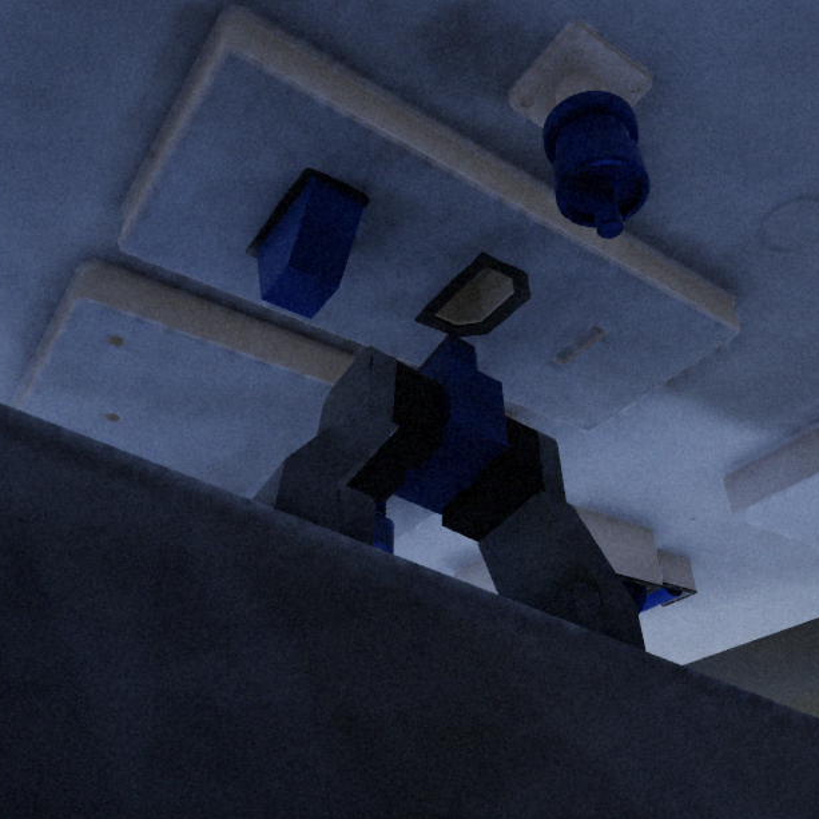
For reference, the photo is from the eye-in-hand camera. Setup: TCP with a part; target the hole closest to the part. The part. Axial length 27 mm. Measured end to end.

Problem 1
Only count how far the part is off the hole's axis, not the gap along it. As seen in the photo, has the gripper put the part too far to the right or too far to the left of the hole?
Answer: It has put it too far to the left.
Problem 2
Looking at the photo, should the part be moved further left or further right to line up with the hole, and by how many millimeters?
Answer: Further right, 7.5 mm
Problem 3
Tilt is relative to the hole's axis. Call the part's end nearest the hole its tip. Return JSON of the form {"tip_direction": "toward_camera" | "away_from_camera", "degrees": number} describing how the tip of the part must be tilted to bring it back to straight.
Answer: {"tip_direction": "toward_camera", "degrees": 13}
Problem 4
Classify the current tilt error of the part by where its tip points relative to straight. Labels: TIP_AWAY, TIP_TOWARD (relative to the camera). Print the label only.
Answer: TIP_AWAY
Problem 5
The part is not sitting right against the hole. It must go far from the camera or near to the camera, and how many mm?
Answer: Near to the camera, by 8.6 mm.
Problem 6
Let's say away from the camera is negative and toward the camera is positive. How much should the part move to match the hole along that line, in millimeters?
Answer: +8.6 mm
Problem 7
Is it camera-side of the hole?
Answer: No.
